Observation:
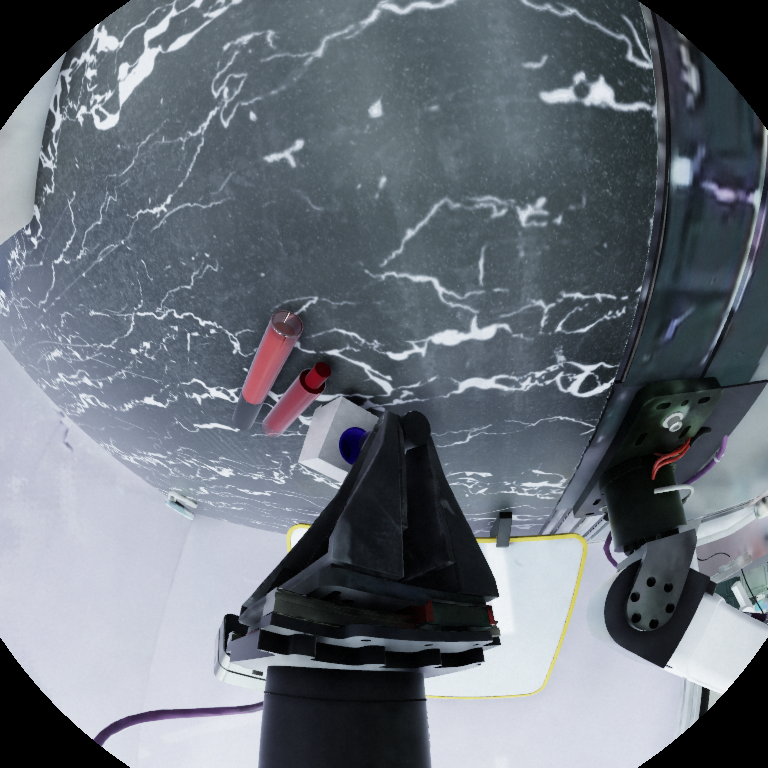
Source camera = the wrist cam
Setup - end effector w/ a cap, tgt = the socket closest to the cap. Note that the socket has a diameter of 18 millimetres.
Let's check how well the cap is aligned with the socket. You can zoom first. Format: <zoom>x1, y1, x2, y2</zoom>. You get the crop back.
<zoom>310, 370, 450, 510</zoom>
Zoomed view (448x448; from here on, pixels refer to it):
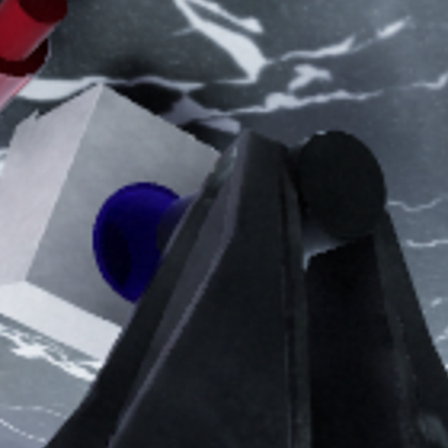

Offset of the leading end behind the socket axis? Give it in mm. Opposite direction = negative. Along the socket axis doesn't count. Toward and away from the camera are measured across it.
8.2

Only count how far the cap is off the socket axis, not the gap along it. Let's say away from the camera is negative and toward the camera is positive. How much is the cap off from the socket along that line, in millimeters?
-8.2 mm

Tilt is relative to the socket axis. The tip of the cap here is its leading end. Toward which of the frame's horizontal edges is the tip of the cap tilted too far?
Toward the bottom edge

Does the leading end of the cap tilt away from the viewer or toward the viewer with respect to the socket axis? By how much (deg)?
toward, 1 degree

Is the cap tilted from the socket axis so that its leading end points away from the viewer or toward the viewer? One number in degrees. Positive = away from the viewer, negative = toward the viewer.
-1

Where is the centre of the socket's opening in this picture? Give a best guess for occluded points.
x=149, y=244

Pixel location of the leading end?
x=196, y=242

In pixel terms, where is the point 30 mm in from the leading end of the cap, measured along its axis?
x=303, y=200

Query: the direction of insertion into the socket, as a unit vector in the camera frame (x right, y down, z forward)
[-0.55, 0.28, 0.78]

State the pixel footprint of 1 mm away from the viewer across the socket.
5.3

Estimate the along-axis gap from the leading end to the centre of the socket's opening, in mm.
1.0 mm

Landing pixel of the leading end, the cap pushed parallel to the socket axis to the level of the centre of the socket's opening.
x=192, y=242

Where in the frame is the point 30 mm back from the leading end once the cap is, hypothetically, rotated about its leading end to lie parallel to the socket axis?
x=306, y=215
